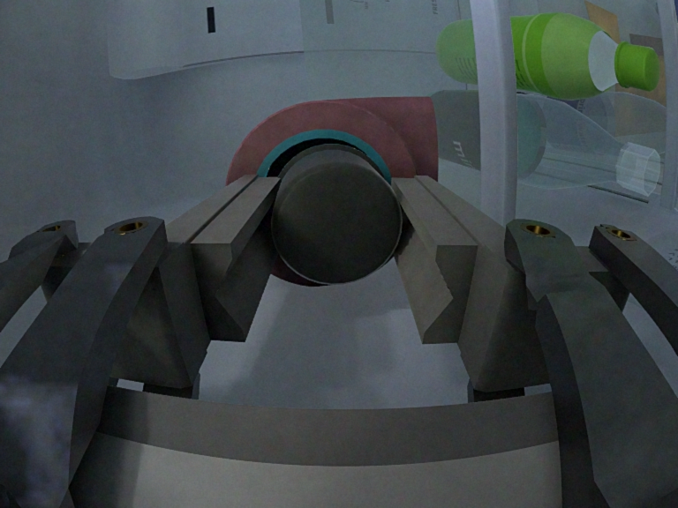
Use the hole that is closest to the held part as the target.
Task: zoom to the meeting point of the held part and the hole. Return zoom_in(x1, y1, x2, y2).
zoom_in(210, 70, 480, 340)
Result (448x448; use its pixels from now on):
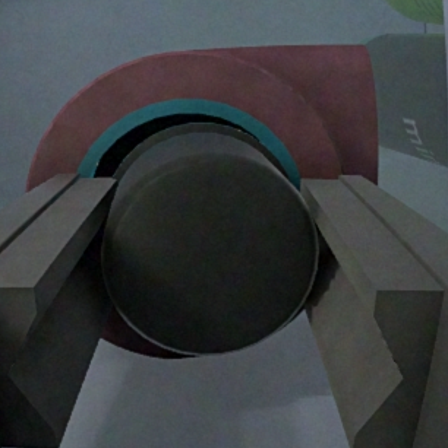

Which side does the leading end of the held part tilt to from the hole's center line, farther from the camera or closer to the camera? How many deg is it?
0 degrees
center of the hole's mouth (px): (188, 218)
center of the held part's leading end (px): (200, 217)
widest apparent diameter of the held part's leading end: 191 px
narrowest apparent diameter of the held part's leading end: 180 px
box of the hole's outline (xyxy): [82, 113, 292, 313]
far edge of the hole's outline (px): (205, 312)
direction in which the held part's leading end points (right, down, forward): [-0.09, -0.42, 0.90]
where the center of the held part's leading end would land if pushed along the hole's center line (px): (200, 216)
